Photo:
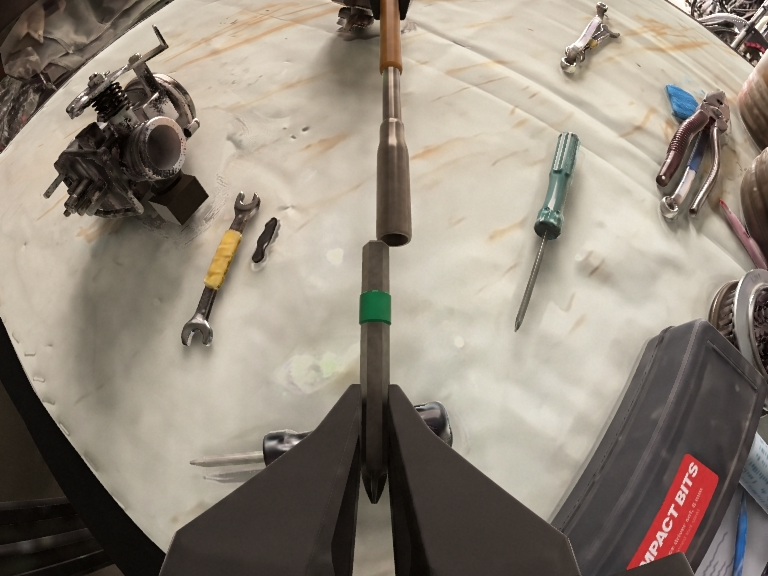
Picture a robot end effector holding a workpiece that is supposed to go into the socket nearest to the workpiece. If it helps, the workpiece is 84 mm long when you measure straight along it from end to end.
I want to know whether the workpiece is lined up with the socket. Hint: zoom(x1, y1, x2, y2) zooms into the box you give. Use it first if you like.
zoom(310, 220, 430, 340)
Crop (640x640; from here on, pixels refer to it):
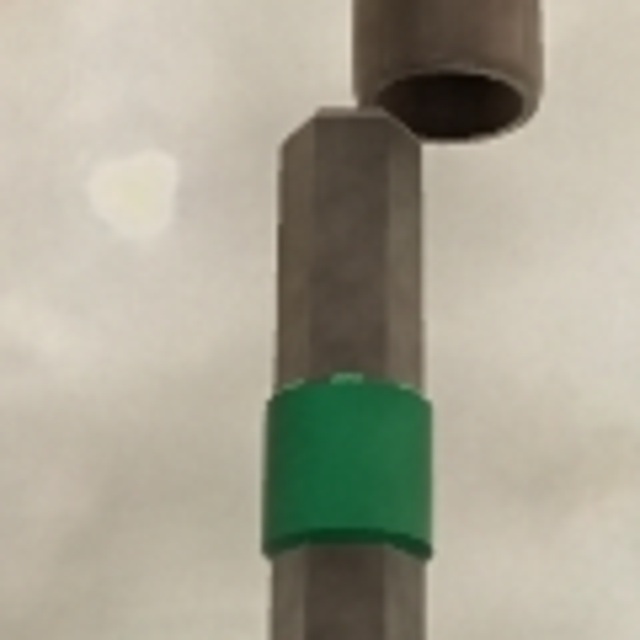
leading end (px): (351, 134)
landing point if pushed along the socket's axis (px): (351, 118)
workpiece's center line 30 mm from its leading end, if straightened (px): (349, 590)
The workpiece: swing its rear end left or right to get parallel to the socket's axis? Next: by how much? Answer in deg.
0°
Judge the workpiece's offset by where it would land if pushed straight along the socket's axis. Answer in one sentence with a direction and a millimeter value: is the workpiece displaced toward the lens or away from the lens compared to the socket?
It is displaced 1.7 mm away from the lens.
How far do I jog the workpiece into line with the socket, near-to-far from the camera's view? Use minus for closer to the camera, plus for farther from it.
-1.7 mm
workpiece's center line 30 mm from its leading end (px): (347, 585)
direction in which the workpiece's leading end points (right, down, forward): [0.00, -0.93, 0.37]
